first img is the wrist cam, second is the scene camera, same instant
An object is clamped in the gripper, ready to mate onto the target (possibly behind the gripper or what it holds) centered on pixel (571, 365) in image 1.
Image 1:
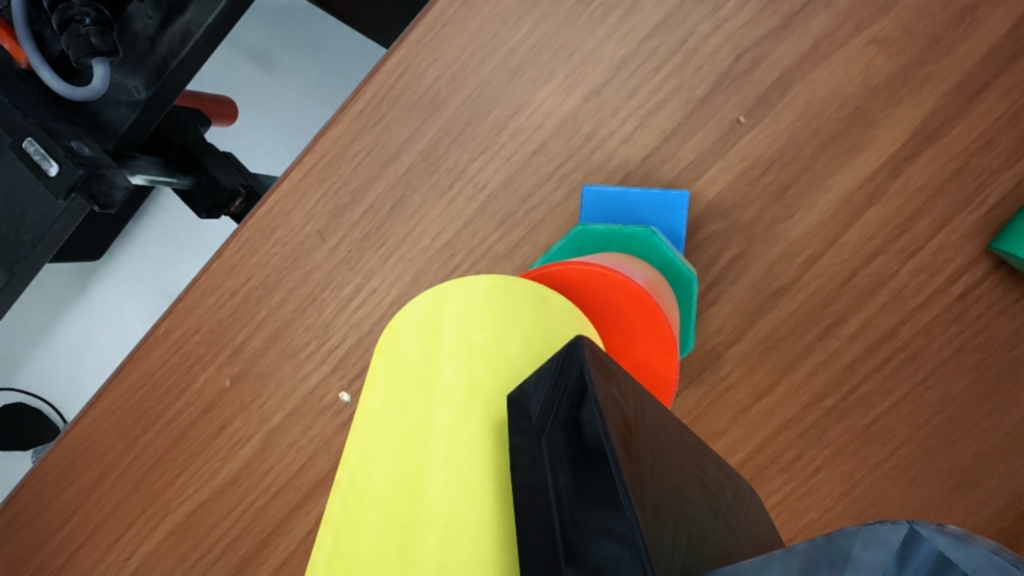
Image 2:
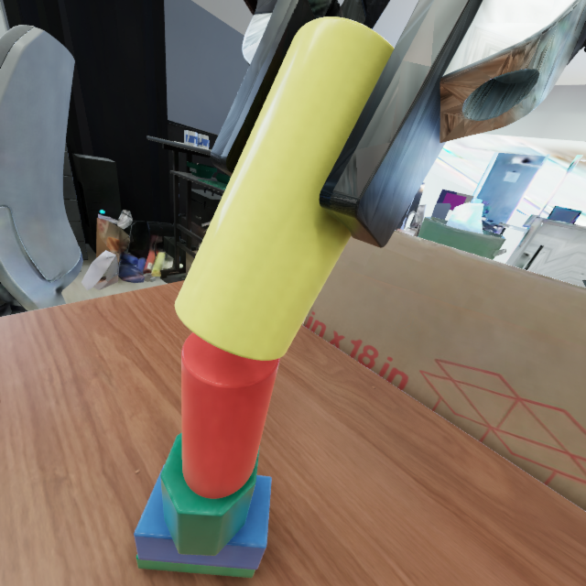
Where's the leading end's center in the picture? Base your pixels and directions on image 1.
[490, 382]
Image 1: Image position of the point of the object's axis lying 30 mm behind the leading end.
[493, 550]
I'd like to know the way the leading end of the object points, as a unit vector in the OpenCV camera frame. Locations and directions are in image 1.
[-0.04, -0.38, 0.93]
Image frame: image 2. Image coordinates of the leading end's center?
[234, 325]
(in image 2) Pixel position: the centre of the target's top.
[233, 347]
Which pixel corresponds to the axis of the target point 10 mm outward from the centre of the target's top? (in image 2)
[236, 320]
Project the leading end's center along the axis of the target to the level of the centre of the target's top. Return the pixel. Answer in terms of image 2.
[229, 366]
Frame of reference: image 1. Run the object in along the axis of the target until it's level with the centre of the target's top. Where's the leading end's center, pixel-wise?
[514, 363]
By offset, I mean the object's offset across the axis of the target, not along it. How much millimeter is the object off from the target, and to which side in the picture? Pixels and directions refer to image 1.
8.3 mm to the left
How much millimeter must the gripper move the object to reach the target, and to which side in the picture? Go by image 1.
8.3 mm to the right
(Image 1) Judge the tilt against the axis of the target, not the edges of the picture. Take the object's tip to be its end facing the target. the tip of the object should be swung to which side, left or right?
right
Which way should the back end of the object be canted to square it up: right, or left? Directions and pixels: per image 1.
It should be canted left.
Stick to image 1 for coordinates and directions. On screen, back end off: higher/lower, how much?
Lower, 18°
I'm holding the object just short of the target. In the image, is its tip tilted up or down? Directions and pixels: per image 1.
Up
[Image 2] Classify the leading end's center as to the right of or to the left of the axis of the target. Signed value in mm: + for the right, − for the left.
-0.6
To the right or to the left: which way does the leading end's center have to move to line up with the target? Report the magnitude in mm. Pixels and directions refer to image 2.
right, 0.6 mm
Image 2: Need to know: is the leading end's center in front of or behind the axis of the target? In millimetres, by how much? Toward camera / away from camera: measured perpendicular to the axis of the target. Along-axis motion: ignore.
in front, 8.2 mm
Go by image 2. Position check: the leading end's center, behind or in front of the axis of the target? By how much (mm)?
in front, 8.2 mm
